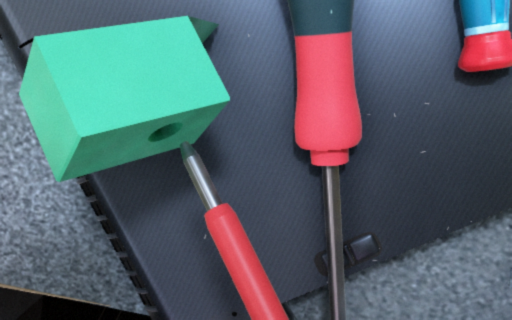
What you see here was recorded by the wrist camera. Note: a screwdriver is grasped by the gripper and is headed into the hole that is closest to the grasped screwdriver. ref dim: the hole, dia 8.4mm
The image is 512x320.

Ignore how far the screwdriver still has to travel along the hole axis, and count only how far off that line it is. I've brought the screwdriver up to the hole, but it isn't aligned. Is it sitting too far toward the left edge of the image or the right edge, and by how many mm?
The right edge, 2.5 mm
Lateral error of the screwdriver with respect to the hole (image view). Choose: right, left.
Right
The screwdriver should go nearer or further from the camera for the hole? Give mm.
Further, 1.7 mm.
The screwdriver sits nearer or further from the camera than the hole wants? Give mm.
Nearer, 1.7 mm.
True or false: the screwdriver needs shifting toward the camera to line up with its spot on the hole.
False
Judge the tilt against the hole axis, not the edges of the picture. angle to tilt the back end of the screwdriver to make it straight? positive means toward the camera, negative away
-5°
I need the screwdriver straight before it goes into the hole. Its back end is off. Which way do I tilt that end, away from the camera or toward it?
Away from the camera.
